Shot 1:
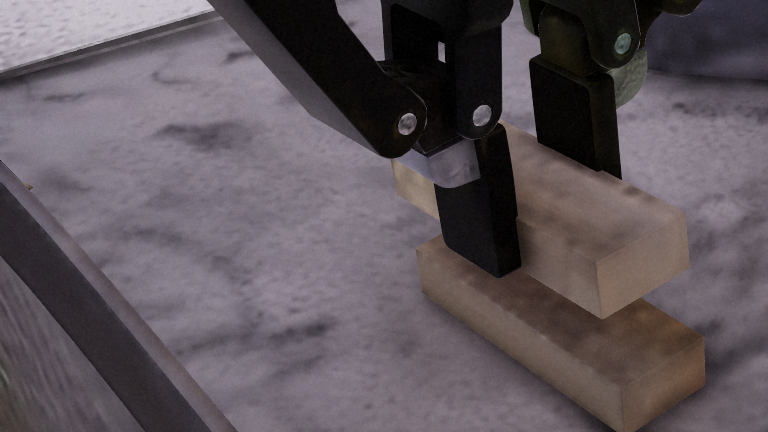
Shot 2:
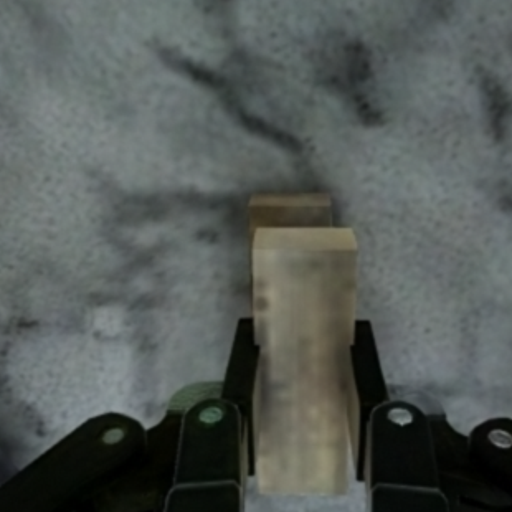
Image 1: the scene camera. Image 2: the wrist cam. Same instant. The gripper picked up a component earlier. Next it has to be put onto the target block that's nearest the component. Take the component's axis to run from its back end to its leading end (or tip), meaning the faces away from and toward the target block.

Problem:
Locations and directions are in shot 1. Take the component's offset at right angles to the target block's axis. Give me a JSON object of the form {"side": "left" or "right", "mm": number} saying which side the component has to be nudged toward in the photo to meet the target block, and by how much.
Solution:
{"side": "right", "mm": 2.5}

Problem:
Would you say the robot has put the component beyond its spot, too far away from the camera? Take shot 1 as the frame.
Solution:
No

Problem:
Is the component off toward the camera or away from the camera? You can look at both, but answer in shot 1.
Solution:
toward the camera

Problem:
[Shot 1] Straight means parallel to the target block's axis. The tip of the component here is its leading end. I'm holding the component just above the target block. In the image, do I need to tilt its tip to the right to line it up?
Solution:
No

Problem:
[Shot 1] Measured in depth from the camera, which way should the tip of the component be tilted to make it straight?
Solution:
Away from the camera

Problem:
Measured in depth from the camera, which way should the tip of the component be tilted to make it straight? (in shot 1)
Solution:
Away from the camera
